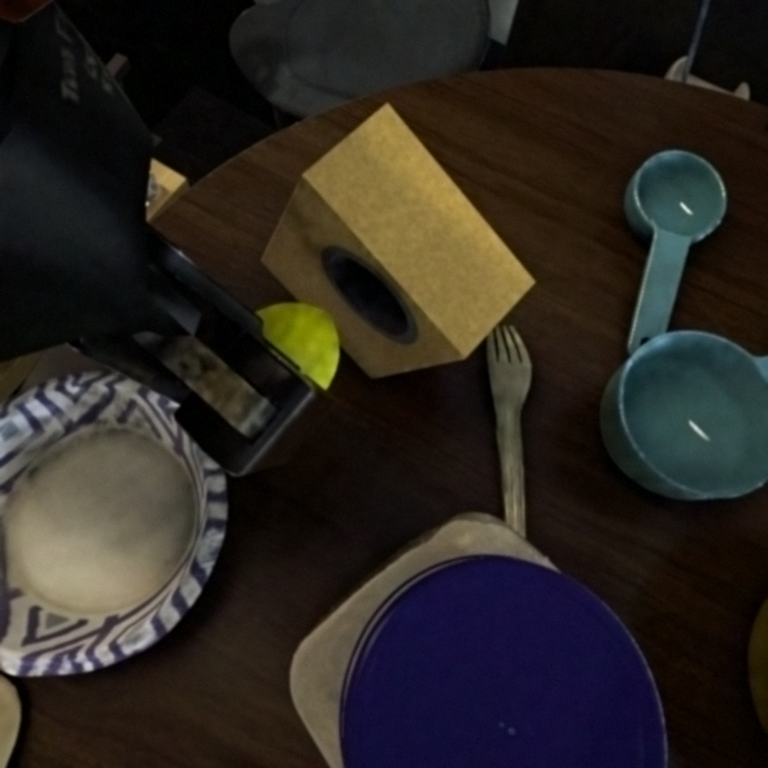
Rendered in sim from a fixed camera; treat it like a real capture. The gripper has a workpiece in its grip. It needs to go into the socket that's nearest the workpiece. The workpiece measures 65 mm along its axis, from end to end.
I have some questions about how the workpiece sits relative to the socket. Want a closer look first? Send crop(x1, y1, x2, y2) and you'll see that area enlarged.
crop(220, 130, 460, 370)
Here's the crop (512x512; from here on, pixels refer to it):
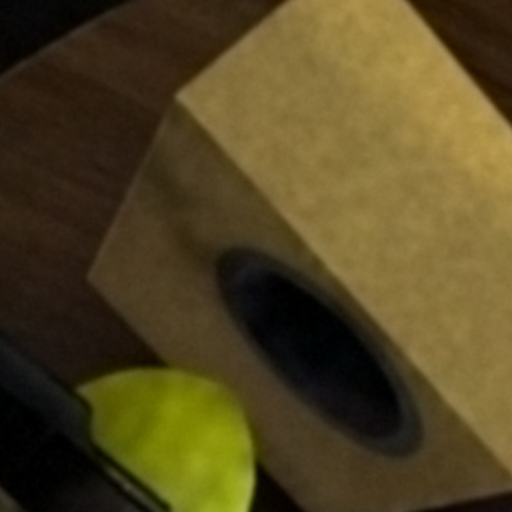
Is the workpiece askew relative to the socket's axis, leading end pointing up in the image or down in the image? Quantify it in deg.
Up, 1°
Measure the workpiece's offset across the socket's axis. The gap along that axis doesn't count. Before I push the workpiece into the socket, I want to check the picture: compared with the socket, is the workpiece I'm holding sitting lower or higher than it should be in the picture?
higher
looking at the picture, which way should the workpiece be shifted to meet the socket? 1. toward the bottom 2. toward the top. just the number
1
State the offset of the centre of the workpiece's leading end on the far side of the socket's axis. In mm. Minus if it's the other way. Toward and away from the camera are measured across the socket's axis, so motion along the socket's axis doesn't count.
-4.5
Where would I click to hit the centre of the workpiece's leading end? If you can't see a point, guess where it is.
(230, 392)
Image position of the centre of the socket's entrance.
(316, 357)
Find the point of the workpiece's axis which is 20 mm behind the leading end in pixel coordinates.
(162, 459)
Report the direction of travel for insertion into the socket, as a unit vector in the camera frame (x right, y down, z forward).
[0.66, -0.69, 0.28]
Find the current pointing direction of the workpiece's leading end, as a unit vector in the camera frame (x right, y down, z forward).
[0.66, -0.71, 0.26]
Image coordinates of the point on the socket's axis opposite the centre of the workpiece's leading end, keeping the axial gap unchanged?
(249, 421)
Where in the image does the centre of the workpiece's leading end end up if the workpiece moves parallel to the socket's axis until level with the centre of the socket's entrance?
(298, 327)
